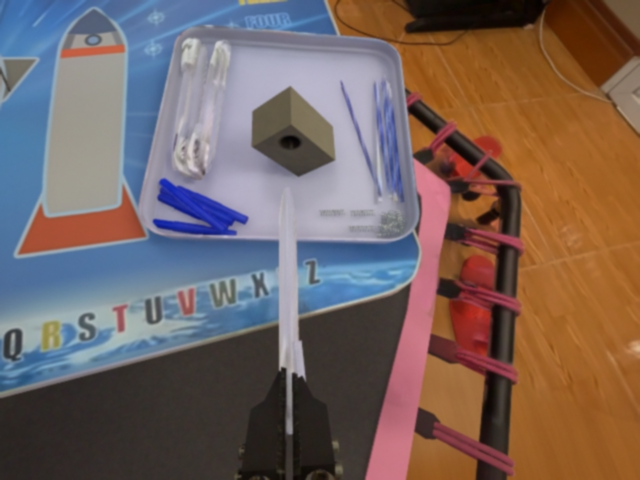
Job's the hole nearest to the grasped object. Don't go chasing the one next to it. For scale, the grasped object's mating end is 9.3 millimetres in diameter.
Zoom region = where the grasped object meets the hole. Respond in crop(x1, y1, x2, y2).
crop(190, 110, 340, 260)
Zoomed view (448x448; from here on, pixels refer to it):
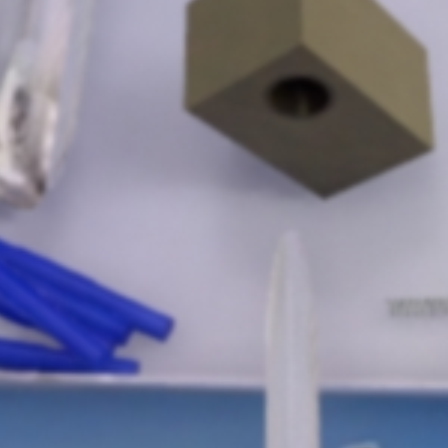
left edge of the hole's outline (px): (269, 97)
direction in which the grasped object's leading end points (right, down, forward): [-0.04, -0.94, 0.34]
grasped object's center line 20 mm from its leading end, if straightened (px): (291, 325)
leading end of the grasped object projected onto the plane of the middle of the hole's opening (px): (288, 99)
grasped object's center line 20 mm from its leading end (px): (291, 325)
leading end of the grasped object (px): (290, 234)

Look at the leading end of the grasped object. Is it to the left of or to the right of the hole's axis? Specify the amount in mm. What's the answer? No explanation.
2.5 mm left
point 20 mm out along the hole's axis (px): (301, 178)
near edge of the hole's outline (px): (299, 77)
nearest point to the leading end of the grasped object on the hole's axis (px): (302, 232)
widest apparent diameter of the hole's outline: 59 px
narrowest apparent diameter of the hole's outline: 38 px
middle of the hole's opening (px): (299, 97)
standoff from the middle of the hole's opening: 32.7 mm
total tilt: 1 deg
